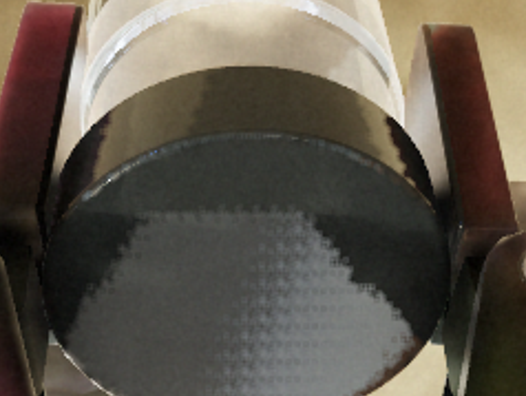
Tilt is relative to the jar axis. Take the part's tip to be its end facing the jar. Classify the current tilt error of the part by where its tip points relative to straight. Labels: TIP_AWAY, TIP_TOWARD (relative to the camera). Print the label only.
TIP_AWAY

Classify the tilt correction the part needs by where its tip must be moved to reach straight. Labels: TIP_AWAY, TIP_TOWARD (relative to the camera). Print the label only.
TIP_TOWARD

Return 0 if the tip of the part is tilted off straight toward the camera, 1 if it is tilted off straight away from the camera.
1
